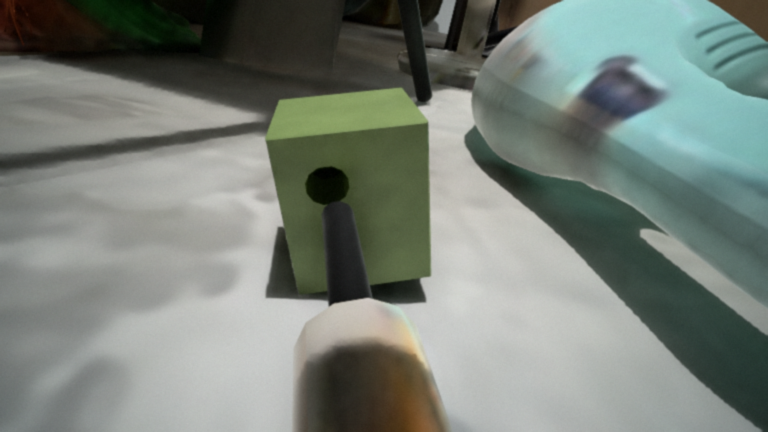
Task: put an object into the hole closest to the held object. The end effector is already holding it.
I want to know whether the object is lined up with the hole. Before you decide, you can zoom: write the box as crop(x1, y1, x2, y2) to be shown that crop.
crop(250, 110, 420, 280)
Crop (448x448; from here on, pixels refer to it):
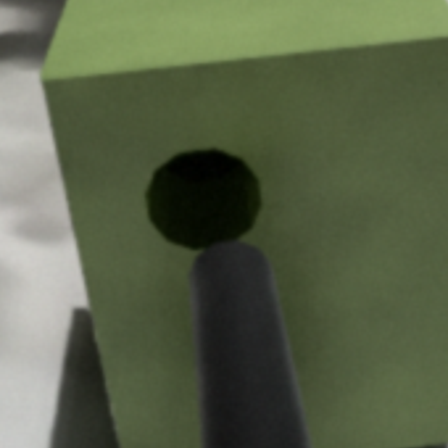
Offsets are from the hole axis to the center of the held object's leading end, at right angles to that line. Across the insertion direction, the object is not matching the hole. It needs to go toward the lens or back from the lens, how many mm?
Toward the lens, 3.8 mm.
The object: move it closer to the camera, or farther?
Closer
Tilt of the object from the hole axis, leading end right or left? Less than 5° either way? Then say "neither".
neither
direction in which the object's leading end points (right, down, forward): [-0.12, -0.47, 0.87]
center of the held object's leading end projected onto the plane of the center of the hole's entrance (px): (228, 238)
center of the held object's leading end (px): (230, 272)
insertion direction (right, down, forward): [-0.13, -0.47, 0.87]
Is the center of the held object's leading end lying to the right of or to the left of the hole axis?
right
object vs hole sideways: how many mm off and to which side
1.9 mm, right
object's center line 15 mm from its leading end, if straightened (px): (238, 371)
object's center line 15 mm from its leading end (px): (236, 371)
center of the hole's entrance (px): (204, 200)
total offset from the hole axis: 4.2 mm
